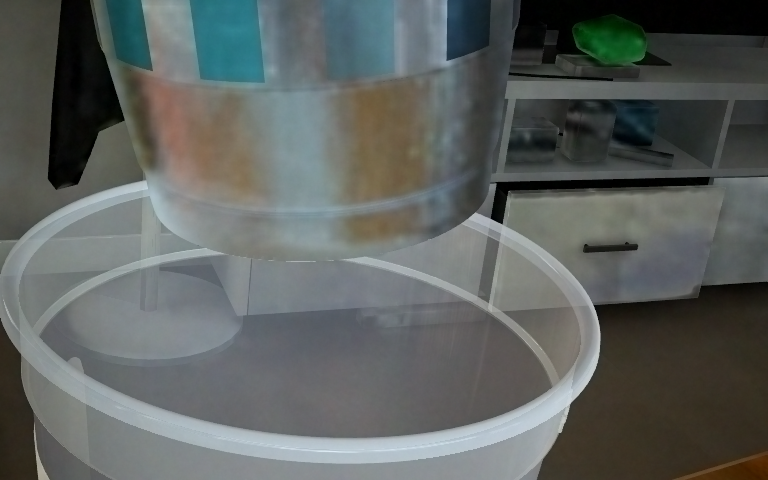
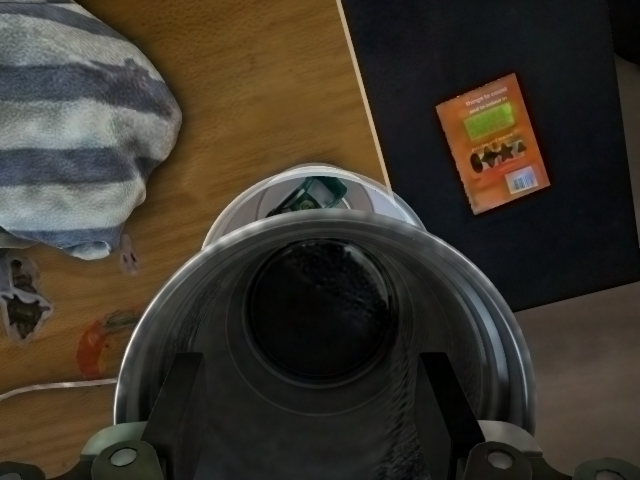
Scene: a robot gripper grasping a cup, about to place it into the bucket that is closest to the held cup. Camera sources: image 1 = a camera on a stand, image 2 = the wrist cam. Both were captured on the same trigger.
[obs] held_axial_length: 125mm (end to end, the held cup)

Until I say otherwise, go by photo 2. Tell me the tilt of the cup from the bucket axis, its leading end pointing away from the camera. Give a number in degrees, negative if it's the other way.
+10
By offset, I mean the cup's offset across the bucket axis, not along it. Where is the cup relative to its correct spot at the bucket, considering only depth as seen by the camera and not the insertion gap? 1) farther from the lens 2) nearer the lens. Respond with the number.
1
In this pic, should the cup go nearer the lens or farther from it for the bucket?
Nearer
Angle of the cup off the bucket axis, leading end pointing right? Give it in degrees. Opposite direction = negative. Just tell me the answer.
-1
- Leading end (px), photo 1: (322, 189)
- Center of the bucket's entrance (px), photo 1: (307, 276)
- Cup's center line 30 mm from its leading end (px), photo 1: (309, 35)
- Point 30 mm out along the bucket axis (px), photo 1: (322, 132)
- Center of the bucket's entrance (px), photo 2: (317, 290)
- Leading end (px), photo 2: (319, 307)
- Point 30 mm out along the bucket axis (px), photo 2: (318, 314)
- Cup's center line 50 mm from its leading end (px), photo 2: (322, 335)
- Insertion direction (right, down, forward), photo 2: [-0.01, -0.26, 0.97]
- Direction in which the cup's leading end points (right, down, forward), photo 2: [-0.02, -0.09, 1.00]
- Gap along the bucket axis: 18.3 mm
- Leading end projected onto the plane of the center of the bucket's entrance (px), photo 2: (318, 293)
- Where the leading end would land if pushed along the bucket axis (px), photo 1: (313, 275)
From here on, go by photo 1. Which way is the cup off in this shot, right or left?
It's off to the right.
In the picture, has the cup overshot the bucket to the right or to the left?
It has overshot to the right.
